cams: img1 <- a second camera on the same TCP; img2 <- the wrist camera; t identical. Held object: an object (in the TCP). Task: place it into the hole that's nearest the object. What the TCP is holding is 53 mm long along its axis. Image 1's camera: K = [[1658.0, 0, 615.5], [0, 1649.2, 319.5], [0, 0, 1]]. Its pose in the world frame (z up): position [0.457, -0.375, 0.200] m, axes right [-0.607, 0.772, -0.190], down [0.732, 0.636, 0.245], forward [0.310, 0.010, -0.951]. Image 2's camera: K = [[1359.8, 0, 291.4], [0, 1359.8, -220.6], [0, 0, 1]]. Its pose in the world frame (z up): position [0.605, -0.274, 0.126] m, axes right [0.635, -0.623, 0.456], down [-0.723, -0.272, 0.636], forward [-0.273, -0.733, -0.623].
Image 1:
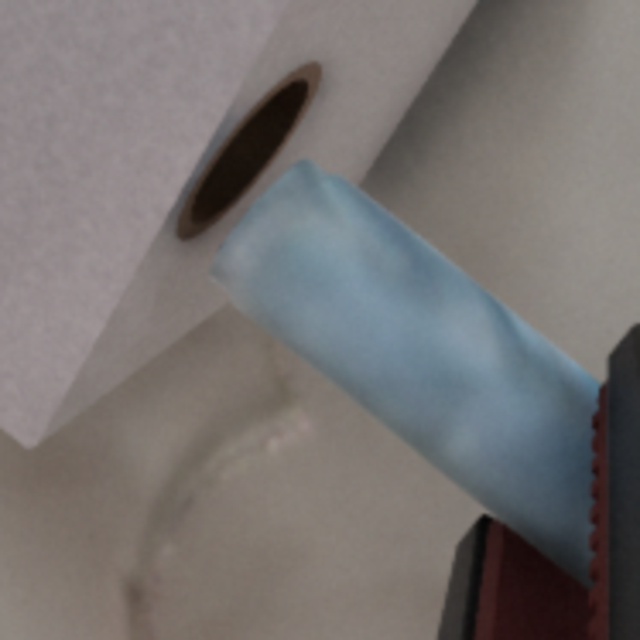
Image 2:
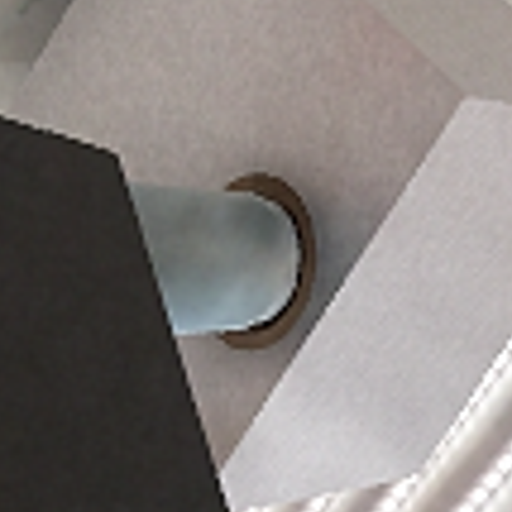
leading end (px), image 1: (254, 214)
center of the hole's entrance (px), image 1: (250, 152)
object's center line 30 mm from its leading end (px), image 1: (511, 419)
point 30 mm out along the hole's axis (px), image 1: (505, 354)
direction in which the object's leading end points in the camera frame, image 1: [-0.78, -0.63, -0.01]
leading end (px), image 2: (256, 259)
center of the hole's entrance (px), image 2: (252, 260)
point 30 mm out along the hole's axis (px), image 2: (68, 260)
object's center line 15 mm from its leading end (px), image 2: (168, 258)
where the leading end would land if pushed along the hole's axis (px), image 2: (278, 259)
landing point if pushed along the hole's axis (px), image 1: (219, 186)

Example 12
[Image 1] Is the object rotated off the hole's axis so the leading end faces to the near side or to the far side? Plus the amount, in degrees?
0°

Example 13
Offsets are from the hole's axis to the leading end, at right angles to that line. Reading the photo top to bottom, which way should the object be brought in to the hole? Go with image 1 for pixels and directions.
Toward the top

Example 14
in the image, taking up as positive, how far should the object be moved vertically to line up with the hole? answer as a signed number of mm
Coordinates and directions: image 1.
+4.2 mm

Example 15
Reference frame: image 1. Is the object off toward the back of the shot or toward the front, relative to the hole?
Toward the front

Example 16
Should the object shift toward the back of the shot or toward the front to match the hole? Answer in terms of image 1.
Toward the back

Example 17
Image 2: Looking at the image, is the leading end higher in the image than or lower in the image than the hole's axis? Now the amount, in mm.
higher, 0.1 mm

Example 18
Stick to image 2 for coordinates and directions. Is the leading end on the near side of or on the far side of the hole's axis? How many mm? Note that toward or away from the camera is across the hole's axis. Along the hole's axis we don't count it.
near side, 4.3 mm

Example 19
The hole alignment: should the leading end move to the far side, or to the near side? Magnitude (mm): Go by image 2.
far side, 4.3 mm
